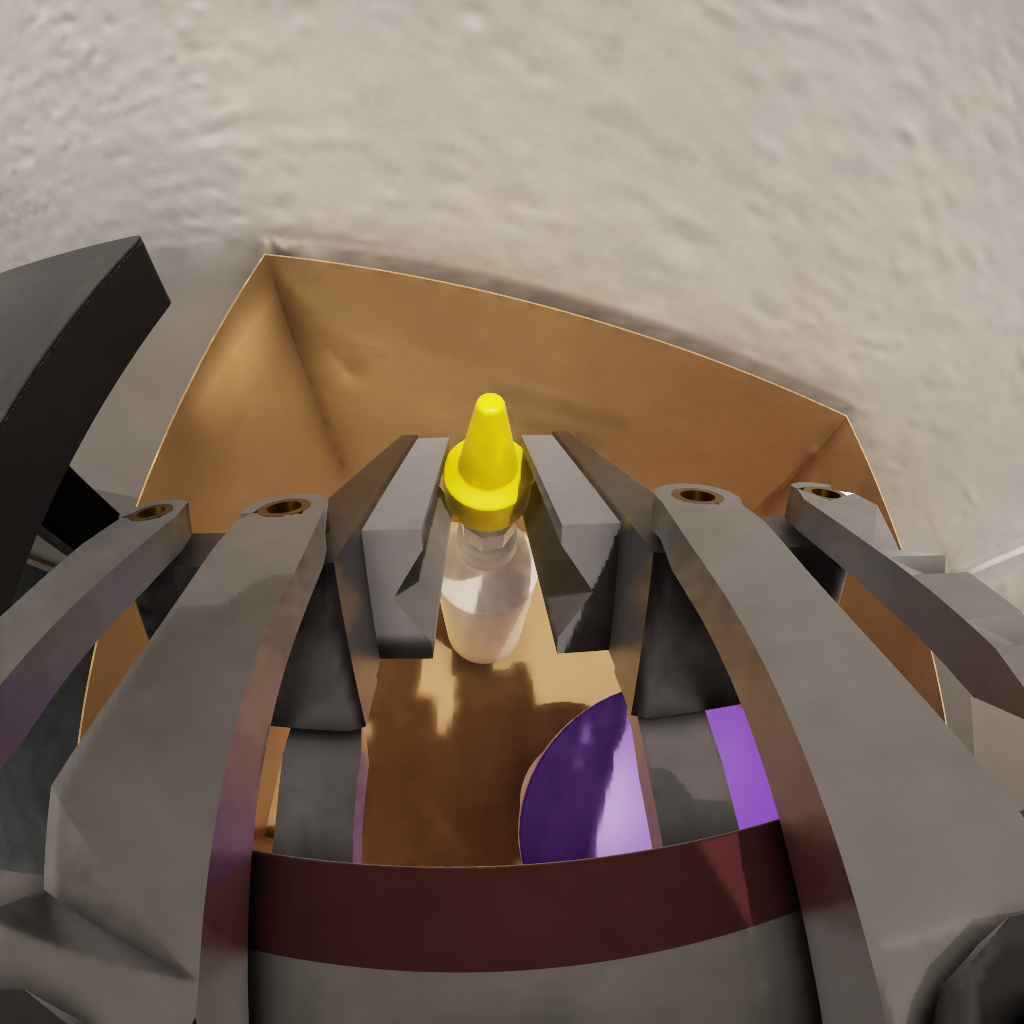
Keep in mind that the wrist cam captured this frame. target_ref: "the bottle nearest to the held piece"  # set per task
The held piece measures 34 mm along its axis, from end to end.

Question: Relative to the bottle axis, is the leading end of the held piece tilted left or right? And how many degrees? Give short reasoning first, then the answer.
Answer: Leading end at (487, 495)
30 mm back along its center line: (490, 415)
If it were straight, that would be at (489, 414)
The difference has a component of 0.6 px right
At about 5.32 px/mm, that's 0.6 / 5.32 = 0.1 mm
Its top leans asin(0.1 / 30) = 0° that way
Answer: 0 degrees
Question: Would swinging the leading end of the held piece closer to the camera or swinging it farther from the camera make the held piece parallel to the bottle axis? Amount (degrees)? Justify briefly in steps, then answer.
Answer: If it were straight, the held piece would be seen about 30° from end-on
It's seen about 30° from end-on
Its top leans 30 - 30 = 0°
Answer: 0 degrees
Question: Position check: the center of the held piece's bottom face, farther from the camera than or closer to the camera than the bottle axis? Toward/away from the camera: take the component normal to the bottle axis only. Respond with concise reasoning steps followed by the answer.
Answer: Leading end at (487, 495), bottle at (488, 513)
Gap along the axis ≈ 17.5 mm
Pushed straight on, it lands at (486, 527)
Its miss has a component of 14.3 px closer to the camera
Scale that way ≈ 3.27 px/mm
Offset = 14.3 / 3.27 = 4.4 mm
Answer: Closer
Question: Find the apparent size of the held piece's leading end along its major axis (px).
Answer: 83
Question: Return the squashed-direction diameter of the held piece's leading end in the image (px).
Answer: 72
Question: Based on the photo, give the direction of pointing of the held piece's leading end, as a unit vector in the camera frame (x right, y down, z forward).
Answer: [-0.06, 0.47, 0.88]
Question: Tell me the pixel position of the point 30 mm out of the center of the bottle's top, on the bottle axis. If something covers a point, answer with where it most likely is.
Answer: (490, 449)
